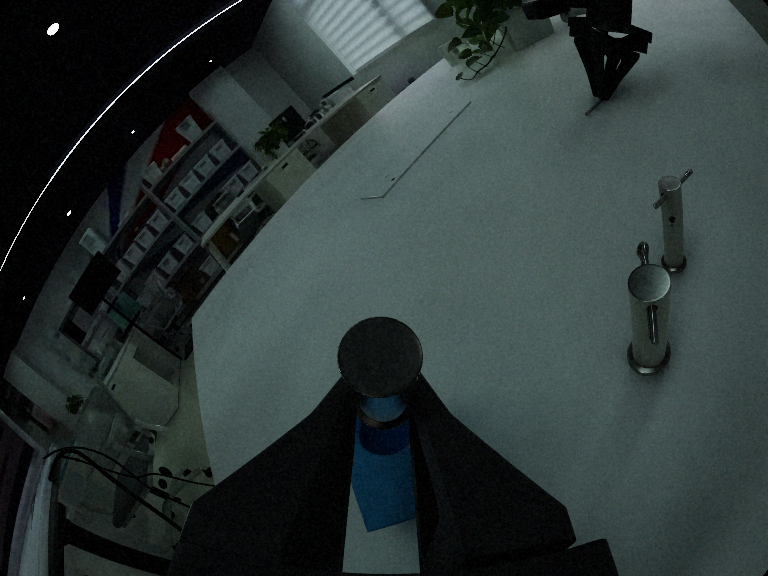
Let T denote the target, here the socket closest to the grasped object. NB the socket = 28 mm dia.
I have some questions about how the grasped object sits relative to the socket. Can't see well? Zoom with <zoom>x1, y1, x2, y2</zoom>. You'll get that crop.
<zoom>210, 240, 470, 500</zoom>
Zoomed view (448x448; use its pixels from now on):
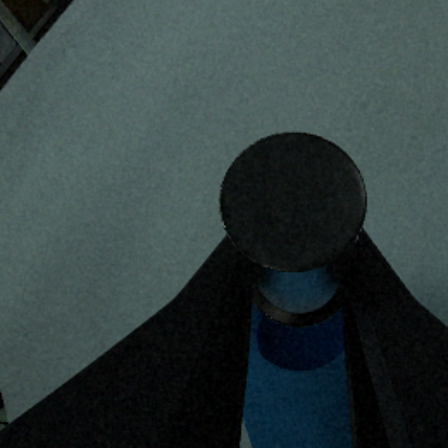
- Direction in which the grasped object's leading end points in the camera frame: [0.01, 0.47, 0.88]
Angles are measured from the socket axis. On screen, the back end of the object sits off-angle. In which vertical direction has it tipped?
Down
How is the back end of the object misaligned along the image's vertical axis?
Tilted down
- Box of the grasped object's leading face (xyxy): [244, 222, 353, 328]
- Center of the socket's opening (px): (300, 317)
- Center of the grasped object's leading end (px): (298, 274)
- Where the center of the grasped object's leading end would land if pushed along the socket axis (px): (299, 286)
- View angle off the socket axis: 10 degrees
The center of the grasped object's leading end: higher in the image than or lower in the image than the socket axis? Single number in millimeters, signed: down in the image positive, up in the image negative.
-8
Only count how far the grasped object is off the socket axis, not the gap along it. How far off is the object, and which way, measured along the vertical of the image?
8 mm toward the top
